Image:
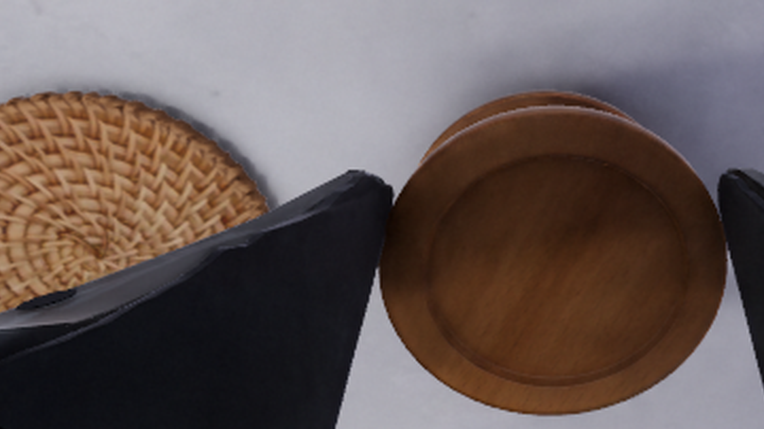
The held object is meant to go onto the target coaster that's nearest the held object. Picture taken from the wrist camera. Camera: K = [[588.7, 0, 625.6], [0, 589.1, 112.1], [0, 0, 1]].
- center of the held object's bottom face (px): (558,263)
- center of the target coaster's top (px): (546,230)
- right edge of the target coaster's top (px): (684,233)
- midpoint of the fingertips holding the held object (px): (557,164)
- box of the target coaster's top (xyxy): [402, 95, 681, 347]
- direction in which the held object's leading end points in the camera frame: [-0.10, -0.31, 0.95]
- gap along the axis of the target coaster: 0.032 m
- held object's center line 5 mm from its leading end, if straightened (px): (558,273)
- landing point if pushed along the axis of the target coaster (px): (560,212)
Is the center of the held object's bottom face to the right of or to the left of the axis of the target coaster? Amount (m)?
0.004 m right
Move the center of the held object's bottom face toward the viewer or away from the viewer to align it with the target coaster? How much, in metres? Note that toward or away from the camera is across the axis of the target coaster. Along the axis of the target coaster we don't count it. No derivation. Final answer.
0.007 m away
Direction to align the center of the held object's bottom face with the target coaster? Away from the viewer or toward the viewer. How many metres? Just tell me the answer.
0.007 m away
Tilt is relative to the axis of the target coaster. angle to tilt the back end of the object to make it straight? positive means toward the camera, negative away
+2.1°
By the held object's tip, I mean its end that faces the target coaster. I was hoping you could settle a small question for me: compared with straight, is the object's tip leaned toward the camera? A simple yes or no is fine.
Yes
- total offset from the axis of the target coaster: 0.008 m
